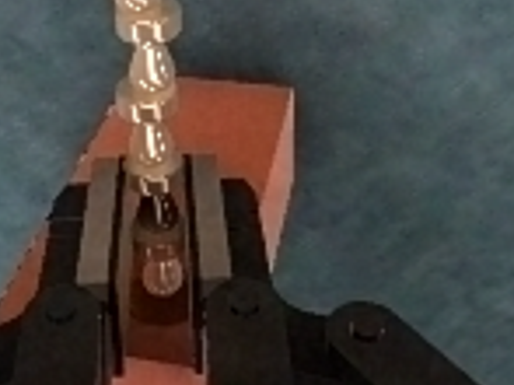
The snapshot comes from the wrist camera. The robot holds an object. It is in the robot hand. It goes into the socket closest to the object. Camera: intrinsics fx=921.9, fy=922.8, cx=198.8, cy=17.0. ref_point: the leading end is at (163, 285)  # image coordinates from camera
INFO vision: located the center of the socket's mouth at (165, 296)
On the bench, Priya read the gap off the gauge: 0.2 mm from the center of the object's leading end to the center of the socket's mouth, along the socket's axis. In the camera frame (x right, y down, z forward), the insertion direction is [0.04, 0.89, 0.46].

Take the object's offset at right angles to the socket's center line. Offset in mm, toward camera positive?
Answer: -2.8 mm
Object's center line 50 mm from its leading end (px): (147, 83)
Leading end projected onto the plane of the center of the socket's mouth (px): (163, 286)
